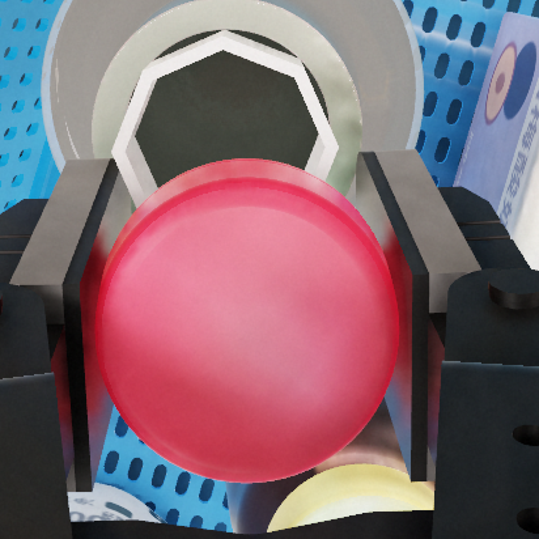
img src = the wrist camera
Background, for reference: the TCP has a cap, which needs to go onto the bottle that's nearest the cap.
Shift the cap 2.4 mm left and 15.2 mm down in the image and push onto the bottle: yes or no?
No. That move goes the wrong way. Swing the cap's tail end 4° down in the image, pivoting on its leading end. Shift the cap 2.4 mm left and 15.2 mm up in the image. Then push it straight on.
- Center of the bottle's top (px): [224, 149]
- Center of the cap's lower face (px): [246, 302]
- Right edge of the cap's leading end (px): [390, 301]
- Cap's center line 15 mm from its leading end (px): [247, 332]
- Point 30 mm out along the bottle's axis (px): [217, 199]
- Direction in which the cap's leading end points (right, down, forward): [-0.02, 0.01, 1.00]
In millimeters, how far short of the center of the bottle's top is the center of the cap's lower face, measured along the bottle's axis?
Can't tell exactly when looking along the axis: probably 1 to 17 mm. A side view would help.
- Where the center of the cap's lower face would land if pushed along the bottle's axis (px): [246, 283]
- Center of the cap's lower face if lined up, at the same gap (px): [223, 160]
